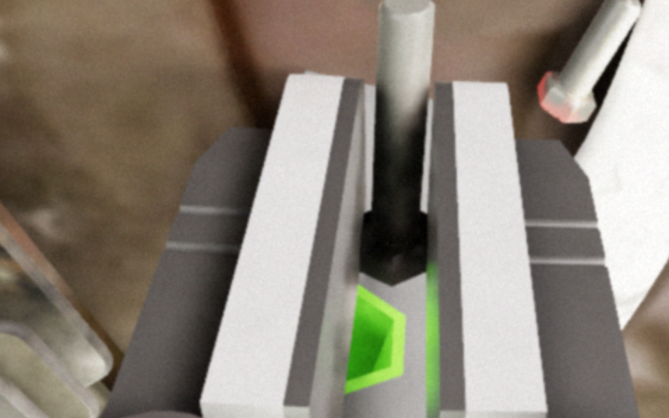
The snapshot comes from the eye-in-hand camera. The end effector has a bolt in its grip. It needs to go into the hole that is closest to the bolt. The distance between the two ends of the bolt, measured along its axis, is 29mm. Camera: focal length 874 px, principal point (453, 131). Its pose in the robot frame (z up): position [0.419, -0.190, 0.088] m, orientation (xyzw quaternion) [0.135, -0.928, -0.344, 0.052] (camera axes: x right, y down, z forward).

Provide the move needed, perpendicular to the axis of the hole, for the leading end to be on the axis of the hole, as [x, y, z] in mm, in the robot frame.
[2.2, 0.0, -0.1]
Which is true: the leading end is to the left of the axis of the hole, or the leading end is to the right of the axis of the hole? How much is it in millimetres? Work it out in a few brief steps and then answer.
Leading end at (393, 259), hole at (344, 334)
Gap along the axis ≈ 14.5 mm
Pushed straight in, it lands at (363, 338)
Its miss has a component of 19.0 px right
Scale that way ≈ 8.6 px/mm
Offset = 19.0 / 8.6 = 2.2 mm
=> right, 2.2 mm
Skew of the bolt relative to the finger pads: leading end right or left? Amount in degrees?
0°
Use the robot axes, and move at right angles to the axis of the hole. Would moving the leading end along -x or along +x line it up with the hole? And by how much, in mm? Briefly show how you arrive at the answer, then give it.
Move right ≈ -2.2 mm, along [-0.98, 0.00, 0.21]
Move to the far side ≈ -0.4 mm, along [-0.21, 0.00, -0.98]
x: -2.2 × -0.98 + -0.4 × -0.21 = 2.2 mm
=> +x, 2.2 mm
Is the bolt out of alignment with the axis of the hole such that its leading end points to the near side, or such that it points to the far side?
near side
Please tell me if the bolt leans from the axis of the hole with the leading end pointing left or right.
right
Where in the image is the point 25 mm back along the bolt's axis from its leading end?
(400, 50)
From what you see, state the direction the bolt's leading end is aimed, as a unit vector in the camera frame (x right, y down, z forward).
[-0.07, 0.84, 0.55]
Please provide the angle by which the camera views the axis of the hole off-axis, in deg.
37°
